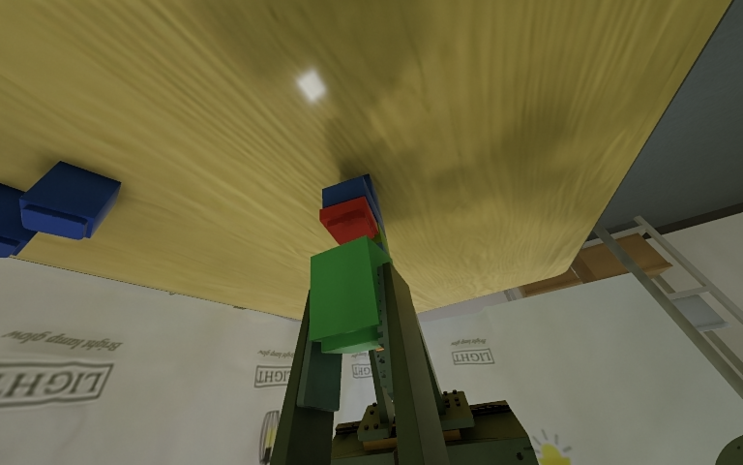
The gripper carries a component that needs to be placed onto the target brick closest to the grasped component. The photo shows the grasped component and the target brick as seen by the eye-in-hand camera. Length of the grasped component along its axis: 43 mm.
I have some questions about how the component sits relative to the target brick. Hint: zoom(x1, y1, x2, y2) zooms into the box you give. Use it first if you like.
zoom(210, 80, 530, 400)
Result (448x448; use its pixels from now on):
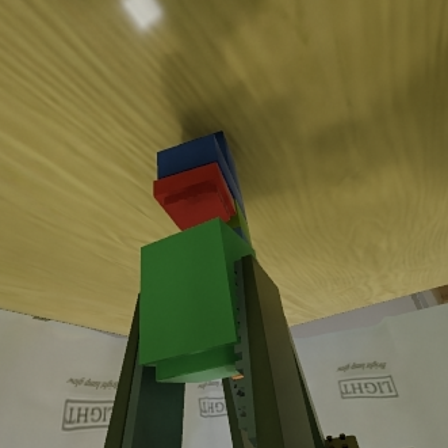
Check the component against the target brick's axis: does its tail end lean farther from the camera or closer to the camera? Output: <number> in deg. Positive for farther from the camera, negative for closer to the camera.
2.0
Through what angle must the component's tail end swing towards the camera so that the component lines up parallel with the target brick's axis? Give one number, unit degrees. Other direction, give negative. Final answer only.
2.0
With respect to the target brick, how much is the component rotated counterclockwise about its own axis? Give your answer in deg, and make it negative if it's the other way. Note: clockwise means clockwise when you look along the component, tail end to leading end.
10.9
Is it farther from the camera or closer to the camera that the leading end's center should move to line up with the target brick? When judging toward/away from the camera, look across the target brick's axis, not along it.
farther
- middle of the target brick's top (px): (198, 214)
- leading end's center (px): (201, 248)
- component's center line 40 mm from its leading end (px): (213, 363)
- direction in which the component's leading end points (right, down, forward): [-0.13, -0.83, 0.54]
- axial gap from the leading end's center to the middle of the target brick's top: 30 mm
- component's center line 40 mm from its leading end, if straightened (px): (212, 362)
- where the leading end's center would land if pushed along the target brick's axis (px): (195, 189)
